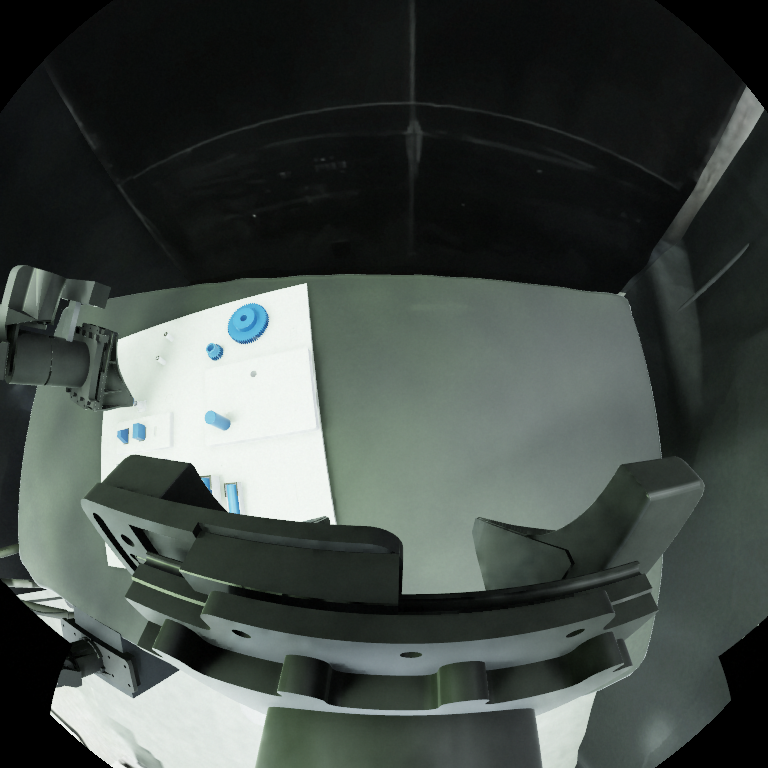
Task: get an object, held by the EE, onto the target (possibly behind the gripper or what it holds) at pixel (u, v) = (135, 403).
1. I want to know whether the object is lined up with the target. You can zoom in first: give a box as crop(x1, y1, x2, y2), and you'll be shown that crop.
crop(80, 350, 180, 450)
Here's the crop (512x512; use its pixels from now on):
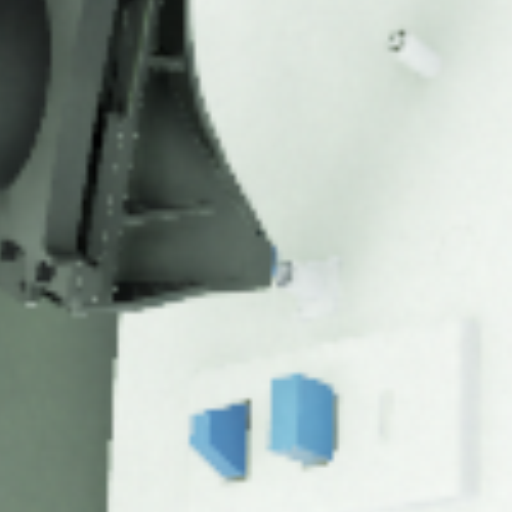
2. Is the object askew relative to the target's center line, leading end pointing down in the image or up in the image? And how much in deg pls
Unclear from this view: somewhere between 20 deg up and 14 deg down. A closer look or another angle would help.
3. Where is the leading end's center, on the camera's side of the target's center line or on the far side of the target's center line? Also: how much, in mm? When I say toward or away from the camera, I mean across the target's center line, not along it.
Unclear from this view: probably between 0.0 mm and 10.0 mm to the far side. I'd look again from closer, or from another side.
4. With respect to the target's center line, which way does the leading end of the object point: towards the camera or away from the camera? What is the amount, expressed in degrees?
Hard to tell from this view: somewhere between 22 deg towards and 12 deg away. I'd look again from closer, or from another side.
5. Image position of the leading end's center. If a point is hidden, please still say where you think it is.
(263, 265)
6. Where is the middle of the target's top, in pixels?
(283, 273)
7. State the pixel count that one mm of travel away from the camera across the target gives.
2.1
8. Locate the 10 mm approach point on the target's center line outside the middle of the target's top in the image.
(261, 263)
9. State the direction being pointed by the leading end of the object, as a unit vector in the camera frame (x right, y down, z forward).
[0.05, 0.32, 0.95]
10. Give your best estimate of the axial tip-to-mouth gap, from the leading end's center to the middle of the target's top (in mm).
6.4 mm
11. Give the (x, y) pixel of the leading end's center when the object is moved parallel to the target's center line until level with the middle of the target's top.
(277, 272)
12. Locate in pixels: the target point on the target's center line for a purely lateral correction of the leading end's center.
(269, 267)
